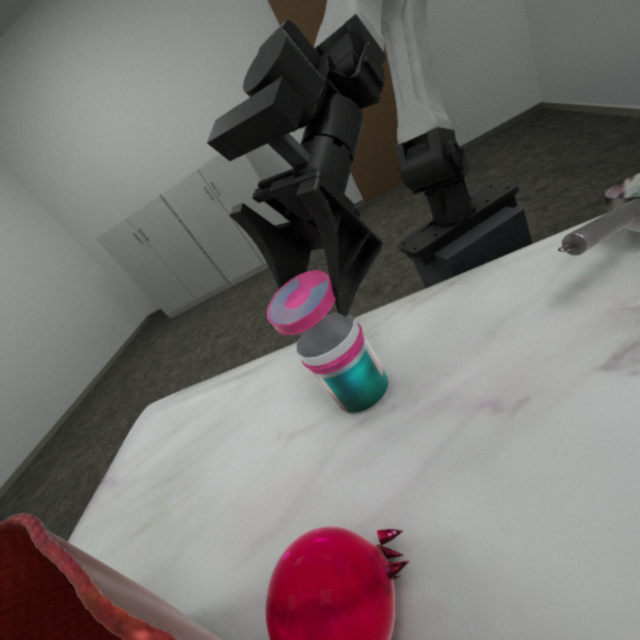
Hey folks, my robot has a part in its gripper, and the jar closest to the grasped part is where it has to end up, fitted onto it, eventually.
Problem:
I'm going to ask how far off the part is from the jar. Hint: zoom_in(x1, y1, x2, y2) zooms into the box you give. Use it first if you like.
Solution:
zoom_in(250, 260, 400, 410)
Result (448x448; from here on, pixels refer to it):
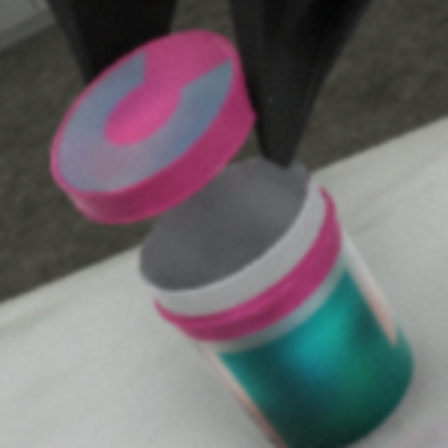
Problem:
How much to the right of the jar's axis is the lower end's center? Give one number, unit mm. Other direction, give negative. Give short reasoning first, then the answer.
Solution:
Lower end at x=162, y=135, jar at x=222, y=221
Gap along the axis ≈ 39.5 mm
Pushed straight on, it lands at x=220, y=221
Its miss has a component of 1.8 px to the left
Scale that way ≈ 2.88 px/mm
Offset = 1.8 / 2.88 = 0.6 mm
Answer: -0.6
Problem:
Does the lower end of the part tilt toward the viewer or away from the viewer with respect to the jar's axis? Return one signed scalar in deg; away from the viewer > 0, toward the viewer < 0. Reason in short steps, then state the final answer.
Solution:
If it were straight, the part would be seen about 66° from end-on
It's seen about 57° from end-on
Its upper end leans 66 - 57 = 9° toward the viewer, so its lower end points away from the viewer
Answer: 9
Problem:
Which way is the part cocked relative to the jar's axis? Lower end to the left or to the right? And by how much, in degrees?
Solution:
4° right
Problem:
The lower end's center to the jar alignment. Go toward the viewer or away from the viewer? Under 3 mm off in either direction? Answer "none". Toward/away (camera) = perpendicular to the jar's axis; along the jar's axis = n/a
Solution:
none
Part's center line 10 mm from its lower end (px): x=146, y=115
